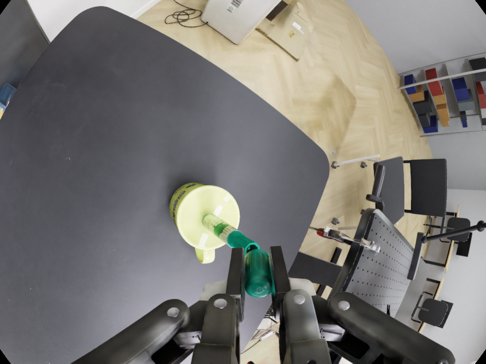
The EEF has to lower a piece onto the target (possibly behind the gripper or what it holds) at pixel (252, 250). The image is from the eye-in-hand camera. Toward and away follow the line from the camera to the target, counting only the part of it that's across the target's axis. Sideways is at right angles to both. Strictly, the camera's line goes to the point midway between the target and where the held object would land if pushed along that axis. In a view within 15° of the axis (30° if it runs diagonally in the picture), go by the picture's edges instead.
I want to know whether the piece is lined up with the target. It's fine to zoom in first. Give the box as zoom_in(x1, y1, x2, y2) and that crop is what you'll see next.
zoom_in(190, 200, 320, 330)
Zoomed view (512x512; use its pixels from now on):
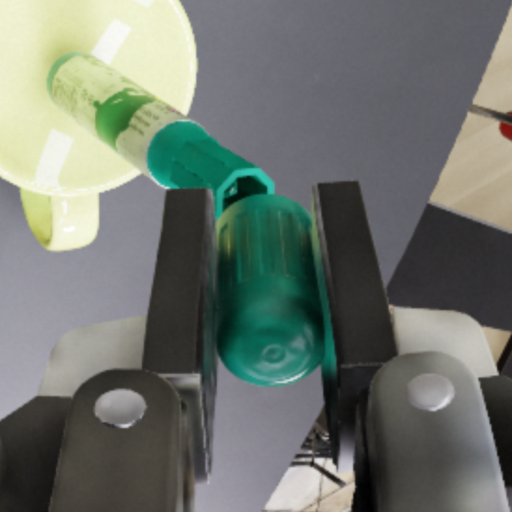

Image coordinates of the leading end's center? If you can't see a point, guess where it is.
x=265, y=239

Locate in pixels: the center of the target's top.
x=245, y=199

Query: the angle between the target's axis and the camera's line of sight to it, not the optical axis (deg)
34°

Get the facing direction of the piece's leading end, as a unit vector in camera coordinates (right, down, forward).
[0.03, -0.08, 1.00]

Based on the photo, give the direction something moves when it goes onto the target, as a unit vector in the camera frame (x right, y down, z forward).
[-0.43, -0.02, 0.90]

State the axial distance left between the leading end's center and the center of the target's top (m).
0.019 m

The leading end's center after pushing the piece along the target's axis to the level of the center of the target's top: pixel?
x=216, y=204

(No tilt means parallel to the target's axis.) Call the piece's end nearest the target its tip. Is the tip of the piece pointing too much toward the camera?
No

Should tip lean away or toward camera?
toward

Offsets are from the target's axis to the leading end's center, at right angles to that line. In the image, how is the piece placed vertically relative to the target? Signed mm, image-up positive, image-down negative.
-4 mm

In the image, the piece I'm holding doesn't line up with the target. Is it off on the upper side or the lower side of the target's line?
lower

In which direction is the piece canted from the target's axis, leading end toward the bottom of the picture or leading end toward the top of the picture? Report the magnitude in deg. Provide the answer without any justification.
up, 20°

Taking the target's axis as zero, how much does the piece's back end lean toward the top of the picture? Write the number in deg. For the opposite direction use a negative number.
-20

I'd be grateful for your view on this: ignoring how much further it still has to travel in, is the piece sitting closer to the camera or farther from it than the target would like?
closer

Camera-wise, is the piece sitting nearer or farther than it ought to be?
nearer
